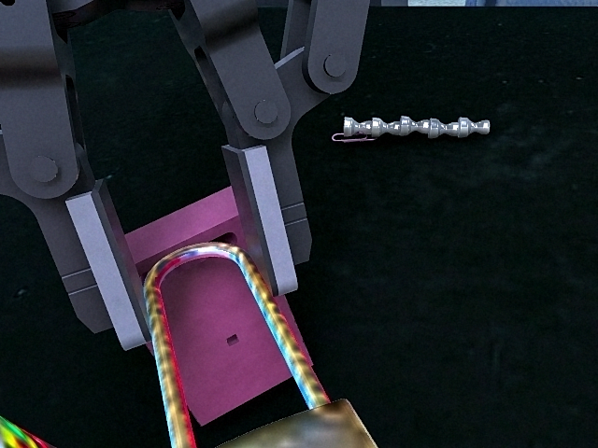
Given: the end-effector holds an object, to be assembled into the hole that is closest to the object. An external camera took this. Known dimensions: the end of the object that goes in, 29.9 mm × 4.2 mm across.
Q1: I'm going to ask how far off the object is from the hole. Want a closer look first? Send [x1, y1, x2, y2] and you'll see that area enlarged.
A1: [40, 88, 400, 448]
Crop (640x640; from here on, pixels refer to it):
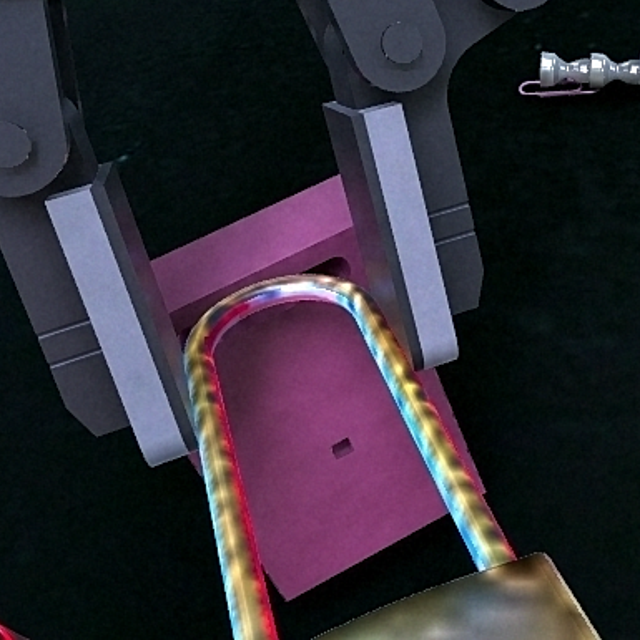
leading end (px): [264, 287]
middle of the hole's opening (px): [266, 304]
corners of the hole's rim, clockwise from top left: [172, 334], [344, 252], [355, 276], [186, 358]
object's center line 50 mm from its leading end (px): [353, 498]
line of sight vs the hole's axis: 31.7°
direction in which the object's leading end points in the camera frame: [-0.39, -0.46, 0.80]
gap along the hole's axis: 3 mm
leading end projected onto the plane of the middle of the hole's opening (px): [259, 277]

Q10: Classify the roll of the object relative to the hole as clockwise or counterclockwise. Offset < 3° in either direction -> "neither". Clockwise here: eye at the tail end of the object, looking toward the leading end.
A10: clockwise

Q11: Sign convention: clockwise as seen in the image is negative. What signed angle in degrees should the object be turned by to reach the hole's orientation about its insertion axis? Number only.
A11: 10.4

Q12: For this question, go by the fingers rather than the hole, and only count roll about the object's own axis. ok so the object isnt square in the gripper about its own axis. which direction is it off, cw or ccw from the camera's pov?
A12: cw

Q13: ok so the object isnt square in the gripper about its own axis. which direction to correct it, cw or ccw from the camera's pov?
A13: ccw

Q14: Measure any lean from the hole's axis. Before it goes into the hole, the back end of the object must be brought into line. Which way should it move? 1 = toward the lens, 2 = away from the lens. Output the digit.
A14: 1

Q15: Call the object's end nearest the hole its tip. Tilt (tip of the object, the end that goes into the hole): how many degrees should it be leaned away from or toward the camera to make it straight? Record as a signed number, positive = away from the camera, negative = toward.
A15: 2.3°

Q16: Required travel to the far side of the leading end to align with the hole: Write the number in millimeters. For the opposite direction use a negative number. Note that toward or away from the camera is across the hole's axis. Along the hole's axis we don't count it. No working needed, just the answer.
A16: 5

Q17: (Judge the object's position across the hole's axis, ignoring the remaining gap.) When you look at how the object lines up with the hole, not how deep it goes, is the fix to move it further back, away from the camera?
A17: Yes

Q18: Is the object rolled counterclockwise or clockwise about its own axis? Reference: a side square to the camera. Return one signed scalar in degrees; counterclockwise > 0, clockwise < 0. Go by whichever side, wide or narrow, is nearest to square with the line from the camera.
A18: -6.4
